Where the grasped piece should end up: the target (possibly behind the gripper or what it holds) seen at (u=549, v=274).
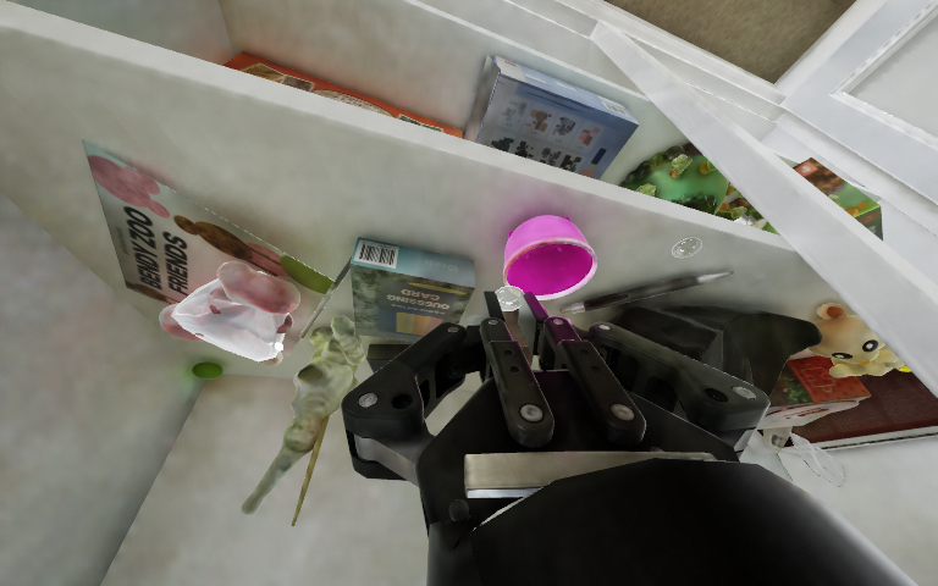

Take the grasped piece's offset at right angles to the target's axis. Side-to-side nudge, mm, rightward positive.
26.8 mm
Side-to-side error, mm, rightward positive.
-26.8 mm
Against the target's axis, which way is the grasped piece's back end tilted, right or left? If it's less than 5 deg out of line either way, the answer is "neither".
neither
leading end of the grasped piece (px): (508, 295)
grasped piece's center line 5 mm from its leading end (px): (509, 301)
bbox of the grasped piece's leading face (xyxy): [492, 284, 523, 305]
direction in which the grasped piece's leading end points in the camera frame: [-0.03, -0.73, 0.68]
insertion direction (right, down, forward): [-0.02, -0.81, 0.59]
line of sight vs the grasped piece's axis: 48 deg
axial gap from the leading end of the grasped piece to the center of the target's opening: 14.8 mm
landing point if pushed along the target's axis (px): (505, 276)
